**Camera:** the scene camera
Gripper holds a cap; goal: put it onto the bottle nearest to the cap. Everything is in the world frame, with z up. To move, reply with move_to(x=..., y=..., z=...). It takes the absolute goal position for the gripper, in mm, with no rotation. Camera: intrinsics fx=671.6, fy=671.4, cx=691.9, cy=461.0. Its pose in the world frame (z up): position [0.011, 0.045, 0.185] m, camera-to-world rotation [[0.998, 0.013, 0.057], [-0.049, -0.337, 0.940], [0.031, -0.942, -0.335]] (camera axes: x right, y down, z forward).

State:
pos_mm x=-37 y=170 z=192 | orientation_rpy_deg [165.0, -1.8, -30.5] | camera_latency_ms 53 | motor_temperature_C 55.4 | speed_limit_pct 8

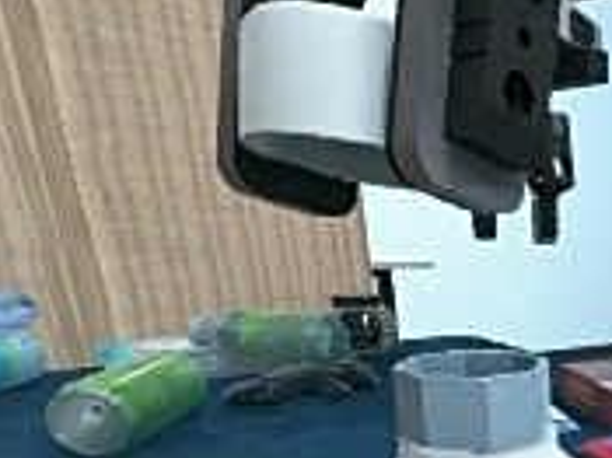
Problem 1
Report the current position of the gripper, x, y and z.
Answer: x=-37 y=170 z=192
